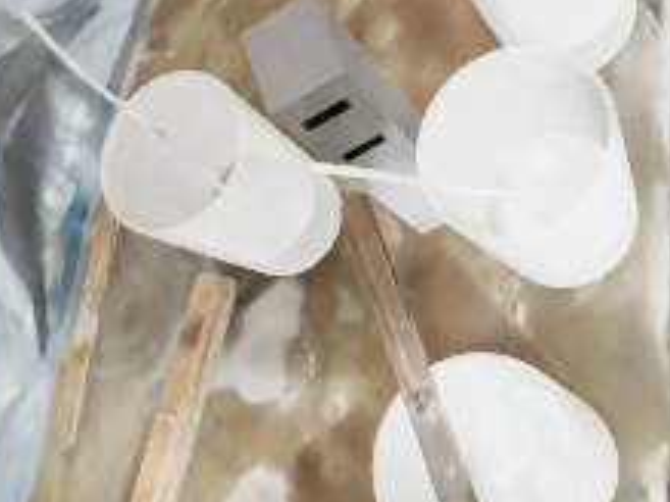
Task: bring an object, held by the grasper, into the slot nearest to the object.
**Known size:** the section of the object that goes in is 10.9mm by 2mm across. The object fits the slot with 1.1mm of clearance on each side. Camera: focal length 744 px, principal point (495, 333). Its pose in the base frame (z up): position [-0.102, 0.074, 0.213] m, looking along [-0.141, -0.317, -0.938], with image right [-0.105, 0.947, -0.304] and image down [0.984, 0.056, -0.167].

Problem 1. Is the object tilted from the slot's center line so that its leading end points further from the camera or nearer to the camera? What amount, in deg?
Further, 0.8°
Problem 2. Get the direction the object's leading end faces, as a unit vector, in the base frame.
[-0.88, -0.47, -0.02]
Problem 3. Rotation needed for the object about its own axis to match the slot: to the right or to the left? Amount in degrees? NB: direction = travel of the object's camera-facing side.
Hard to tell from this view: somewhere between 3.0° right and 32.0° right. A closer look or another angle would help.
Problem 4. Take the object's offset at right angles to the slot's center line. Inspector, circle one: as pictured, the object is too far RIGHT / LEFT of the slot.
Left
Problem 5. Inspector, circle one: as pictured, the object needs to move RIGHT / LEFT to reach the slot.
Right
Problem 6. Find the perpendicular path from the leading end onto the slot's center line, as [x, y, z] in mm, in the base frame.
[-1.2, 2.1, 1.5]
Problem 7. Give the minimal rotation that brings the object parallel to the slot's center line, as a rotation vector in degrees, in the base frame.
[-1, 1, 1]
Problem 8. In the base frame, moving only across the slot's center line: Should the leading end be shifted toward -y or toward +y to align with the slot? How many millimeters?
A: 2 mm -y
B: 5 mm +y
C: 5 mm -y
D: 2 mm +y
D
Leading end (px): (349, 193)
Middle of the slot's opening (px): (326, 115)
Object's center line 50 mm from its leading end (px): (409, 365)
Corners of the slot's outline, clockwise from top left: (302, 123), (343, 99), (351, 106), (310, 130)
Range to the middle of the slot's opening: 21.3 cm
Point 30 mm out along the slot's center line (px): (362, 209)
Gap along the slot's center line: 23 mm
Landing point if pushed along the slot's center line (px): (322, 121)
